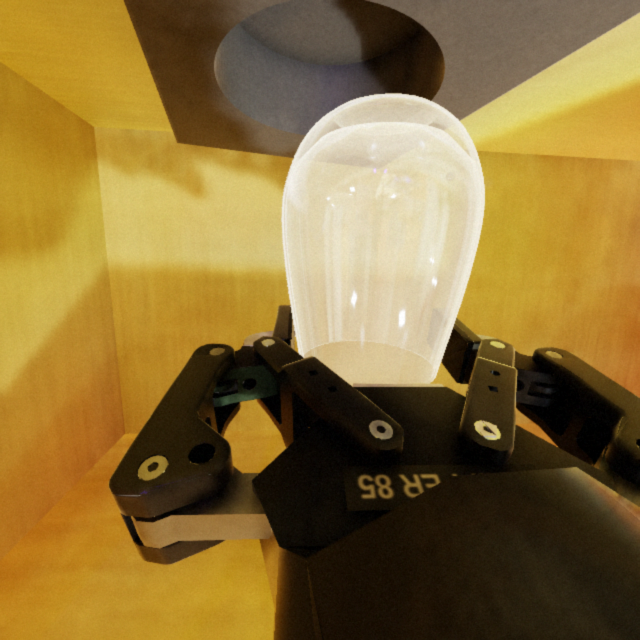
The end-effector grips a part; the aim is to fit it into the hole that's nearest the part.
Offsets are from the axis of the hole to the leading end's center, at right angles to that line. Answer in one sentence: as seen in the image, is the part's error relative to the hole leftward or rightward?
Its error is rightward.
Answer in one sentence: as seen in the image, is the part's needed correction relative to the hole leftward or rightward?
Its needed correction is leftward.
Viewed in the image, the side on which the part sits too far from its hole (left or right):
Right
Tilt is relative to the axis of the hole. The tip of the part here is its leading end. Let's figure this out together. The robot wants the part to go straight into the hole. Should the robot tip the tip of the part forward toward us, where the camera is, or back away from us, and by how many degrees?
Back away from us, 4 degrees.
